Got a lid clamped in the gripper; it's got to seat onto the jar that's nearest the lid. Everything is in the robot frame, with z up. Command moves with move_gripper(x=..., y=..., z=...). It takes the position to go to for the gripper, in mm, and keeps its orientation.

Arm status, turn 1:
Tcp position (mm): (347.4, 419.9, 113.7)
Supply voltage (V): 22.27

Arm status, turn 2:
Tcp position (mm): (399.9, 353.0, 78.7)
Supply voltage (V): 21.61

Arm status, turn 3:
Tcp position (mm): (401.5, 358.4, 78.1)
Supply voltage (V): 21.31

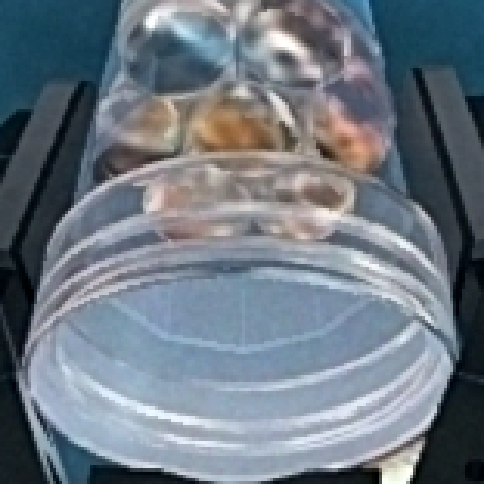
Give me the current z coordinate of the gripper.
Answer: 78.1

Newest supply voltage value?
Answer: 21.31 V

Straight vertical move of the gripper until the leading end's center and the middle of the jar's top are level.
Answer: move_gripper(x=401.5, y=358.4, z=71.0)
